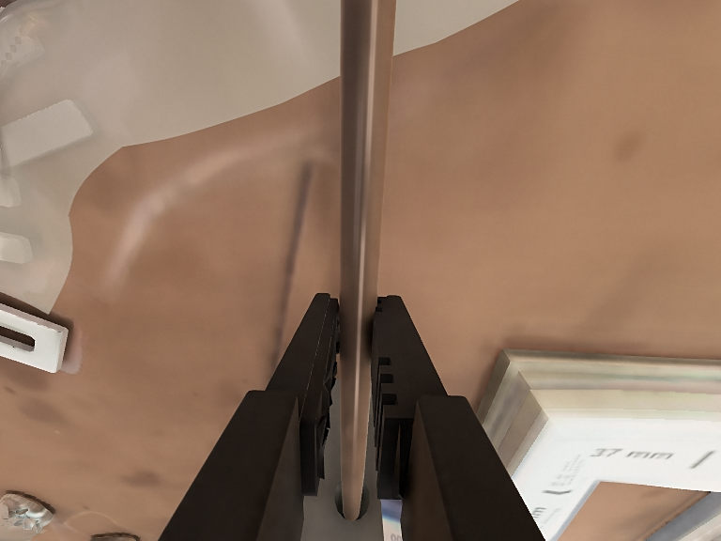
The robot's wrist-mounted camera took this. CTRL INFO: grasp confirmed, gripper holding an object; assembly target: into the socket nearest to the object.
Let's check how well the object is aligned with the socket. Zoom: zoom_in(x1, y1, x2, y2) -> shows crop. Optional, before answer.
zoom_in(290, 431, 400, 541)
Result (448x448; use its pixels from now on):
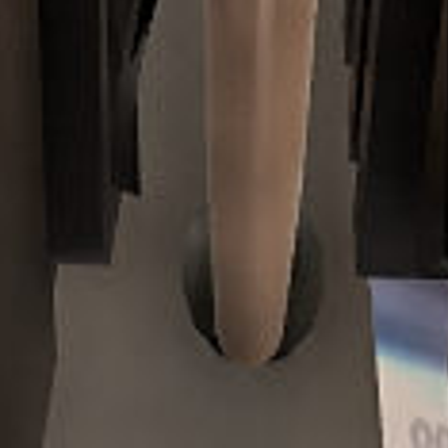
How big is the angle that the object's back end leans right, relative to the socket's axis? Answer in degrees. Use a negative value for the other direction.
-1
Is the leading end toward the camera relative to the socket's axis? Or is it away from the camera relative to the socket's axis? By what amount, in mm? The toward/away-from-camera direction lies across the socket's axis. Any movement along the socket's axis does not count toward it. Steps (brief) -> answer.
Leading end at (249, 335), socket at (251, 269)
Gap along the axis ≈ 2.2 mm
Pushed straight in, it lands at (248, 347)
Its miss has a component of 77.3 px toward the camera
Scale that way ≈ 14.34 px/mm
Offset = 77.3 / 14.34 = 5.4 mm
So: 5.4 mm toward
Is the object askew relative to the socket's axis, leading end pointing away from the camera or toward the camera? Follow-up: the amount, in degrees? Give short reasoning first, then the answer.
If it were straight, the object would be seen about 20° from end-on
It's seen about 28° from end-on
Its back end leans 28 - 20 = 8° away from the camera, so its leading end points toward the camera
So: 8° toward
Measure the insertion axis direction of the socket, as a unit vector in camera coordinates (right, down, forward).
[-0.05, 0.88, 0.47]
